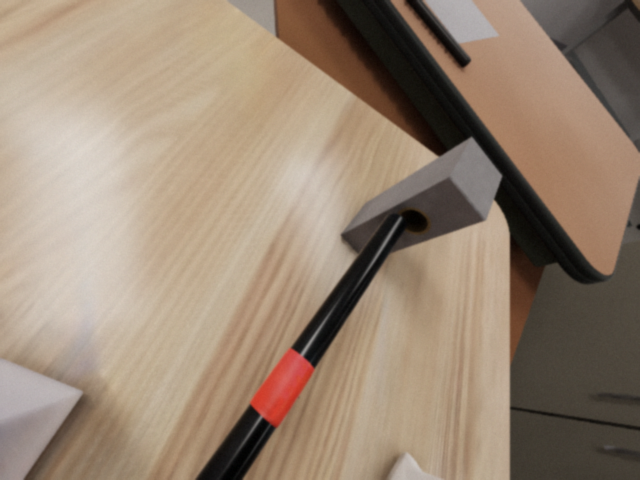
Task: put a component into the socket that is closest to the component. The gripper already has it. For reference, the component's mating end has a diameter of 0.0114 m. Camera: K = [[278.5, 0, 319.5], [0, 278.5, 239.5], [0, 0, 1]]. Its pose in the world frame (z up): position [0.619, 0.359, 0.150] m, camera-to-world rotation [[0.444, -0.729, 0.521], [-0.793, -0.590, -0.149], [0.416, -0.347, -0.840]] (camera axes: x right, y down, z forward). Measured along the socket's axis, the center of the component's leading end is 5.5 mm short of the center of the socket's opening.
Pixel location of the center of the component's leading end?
(396, 220)

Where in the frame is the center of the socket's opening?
(413, 221)

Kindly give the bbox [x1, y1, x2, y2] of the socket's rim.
[399, 209, 427, 232]

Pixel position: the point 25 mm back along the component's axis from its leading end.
(373, 255)

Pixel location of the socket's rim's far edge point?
(407, 229)

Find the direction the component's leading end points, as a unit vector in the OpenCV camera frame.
[0.57, -0.66, 0.49]

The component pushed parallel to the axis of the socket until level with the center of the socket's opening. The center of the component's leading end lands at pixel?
(401, 214)

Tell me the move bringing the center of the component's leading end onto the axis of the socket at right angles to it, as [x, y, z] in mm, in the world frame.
[-0.8, -6.5, 2.2]

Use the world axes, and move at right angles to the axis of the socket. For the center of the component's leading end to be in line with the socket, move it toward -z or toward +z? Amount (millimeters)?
2.2 mm +z

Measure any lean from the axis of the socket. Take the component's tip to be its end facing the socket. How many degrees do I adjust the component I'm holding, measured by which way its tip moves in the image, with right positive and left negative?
-2°

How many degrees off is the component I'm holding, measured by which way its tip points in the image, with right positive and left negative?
2°

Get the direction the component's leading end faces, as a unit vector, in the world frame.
[0.99, -0.13, 0.05]

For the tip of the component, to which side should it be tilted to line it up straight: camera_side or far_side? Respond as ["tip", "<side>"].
["tip", "far_side"]

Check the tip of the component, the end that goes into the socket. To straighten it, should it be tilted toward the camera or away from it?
Away from it

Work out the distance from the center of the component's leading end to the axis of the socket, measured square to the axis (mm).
6.9
